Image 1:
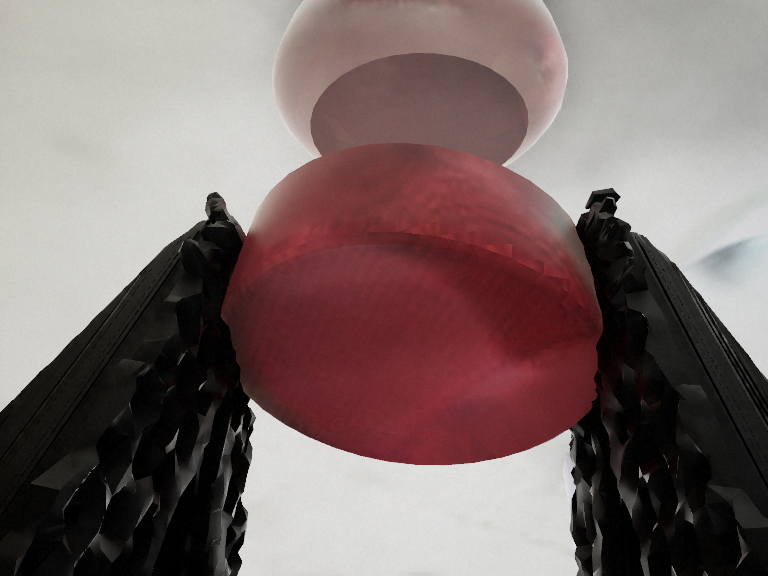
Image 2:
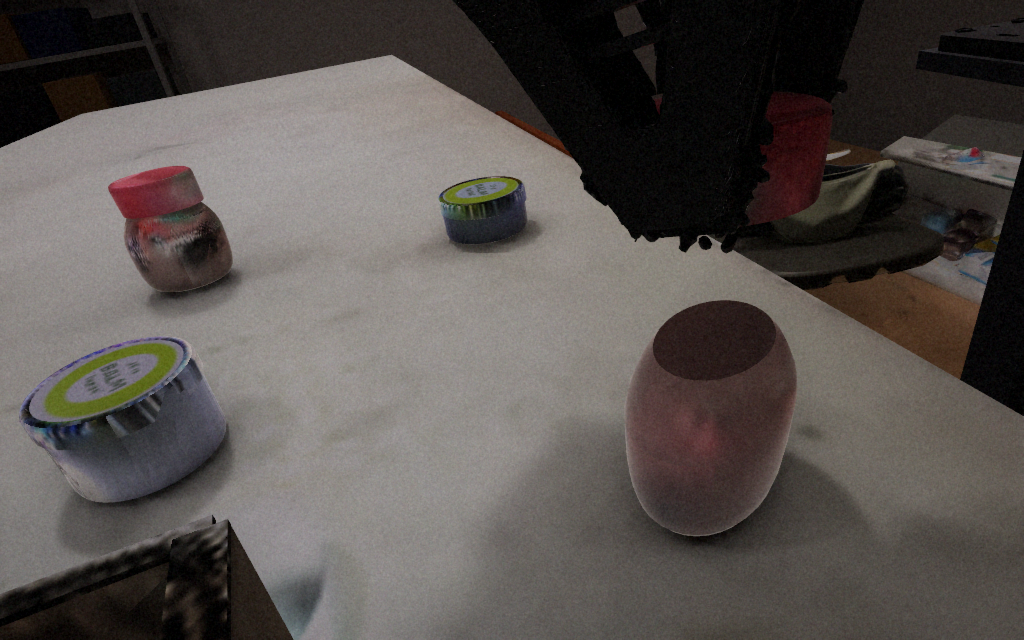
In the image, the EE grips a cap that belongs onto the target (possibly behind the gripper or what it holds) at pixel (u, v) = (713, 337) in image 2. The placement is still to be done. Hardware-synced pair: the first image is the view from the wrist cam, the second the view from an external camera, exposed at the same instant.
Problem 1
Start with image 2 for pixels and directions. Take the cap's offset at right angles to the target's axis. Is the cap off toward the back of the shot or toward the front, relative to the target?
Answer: Toward the back

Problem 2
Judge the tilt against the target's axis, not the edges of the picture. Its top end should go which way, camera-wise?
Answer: Toward the camera.

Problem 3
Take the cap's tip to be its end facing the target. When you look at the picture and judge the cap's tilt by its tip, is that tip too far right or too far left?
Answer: The tip is too far left.
